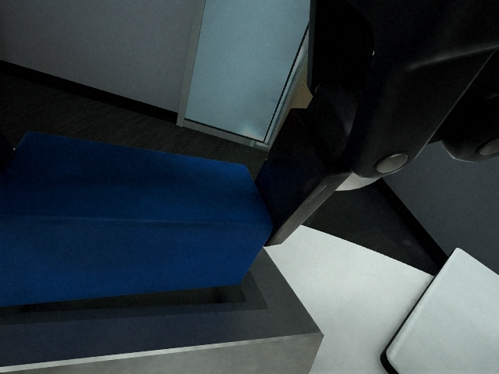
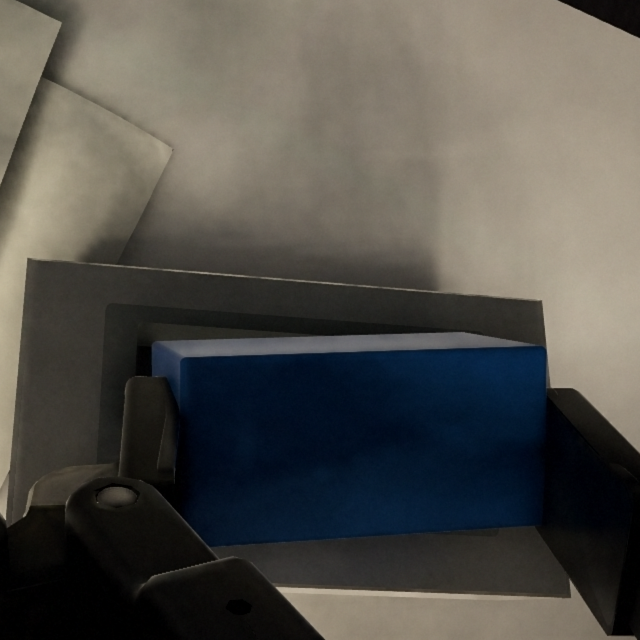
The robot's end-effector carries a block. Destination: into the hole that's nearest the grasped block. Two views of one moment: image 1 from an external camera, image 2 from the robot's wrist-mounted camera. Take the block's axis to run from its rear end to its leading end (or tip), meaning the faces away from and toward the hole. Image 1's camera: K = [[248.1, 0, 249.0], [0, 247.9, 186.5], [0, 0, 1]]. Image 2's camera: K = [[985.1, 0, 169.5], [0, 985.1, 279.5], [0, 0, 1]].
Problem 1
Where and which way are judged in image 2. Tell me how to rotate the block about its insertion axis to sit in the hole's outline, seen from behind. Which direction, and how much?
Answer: Clockwise, 6 degrees
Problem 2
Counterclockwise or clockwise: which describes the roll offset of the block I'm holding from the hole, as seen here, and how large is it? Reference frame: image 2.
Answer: Counterclockwise, 6°.
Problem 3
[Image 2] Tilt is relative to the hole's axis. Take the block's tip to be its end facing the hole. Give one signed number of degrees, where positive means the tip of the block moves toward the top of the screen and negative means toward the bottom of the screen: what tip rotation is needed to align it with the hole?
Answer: -21
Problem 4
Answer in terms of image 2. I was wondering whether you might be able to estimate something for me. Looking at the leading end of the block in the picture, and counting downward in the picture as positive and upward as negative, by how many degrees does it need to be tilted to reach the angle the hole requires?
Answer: +21°
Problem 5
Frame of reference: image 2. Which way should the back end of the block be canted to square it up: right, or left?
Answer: It should be canted left.
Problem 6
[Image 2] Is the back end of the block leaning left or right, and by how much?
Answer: Right, 2°
